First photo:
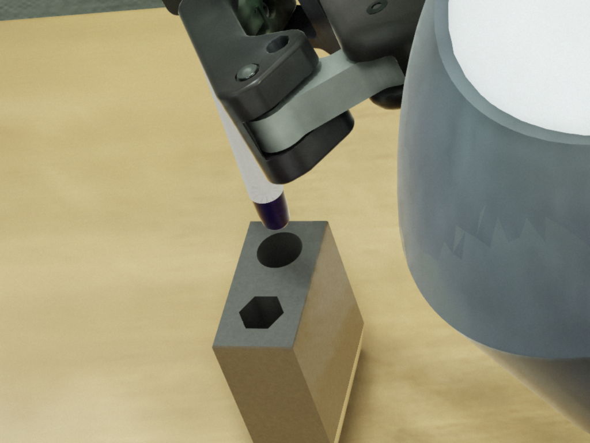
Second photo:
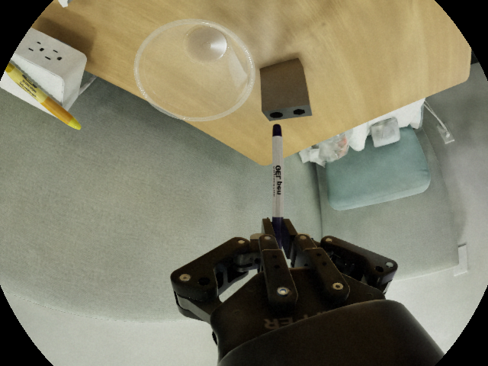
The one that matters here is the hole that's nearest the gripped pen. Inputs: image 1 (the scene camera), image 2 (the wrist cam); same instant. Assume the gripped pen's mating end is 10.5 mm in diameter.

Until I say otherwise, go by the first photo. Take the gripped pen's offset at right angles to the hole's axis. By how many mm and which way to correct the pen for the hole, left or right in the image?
2 mm left
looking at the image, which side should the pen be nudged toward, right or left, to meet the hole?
left
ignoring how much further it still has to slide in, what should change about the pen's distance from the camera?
make it farther
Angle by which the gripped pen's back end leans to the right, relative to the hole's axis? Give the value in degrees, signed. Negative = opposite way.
1
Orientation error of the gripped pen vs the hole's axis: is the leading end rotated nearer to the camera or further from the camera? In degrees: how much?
0 degrees
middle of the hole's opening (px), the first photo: [279, 249]
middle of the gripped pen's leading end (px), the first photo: [277, 224]
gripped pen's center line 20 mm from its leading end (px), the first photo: [261, 176]
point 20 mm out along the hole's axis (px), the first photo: [262, 204]
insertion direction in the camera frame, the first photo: [0.25, 0.67, 0.70]
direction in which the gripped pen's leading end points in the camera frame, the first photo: [0.23, 0.68, 0.70]
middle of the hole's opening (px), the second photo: [276, 115]
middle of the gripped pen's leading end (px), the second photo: [276, 124]
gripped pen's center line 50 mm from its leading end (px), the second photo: [277, 173]
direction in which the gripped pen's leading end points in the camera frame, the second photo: [0.02, -0.99, 0.11]
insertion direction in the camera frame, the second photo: [0.01, -0.99, 0.10]
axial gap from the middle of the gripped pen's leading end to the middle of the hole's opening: 12 mm
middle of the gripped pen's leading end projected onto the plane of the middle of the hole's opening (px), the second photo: [276, 113]
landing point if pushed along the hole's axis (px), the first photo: [288, 251]
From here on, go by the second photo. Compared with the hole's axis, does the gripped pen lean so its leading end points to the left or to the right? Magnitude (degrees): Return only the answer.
right, 1 degree
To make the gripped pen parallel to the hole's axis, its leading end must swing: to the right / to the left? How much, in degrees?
left, 1 degree
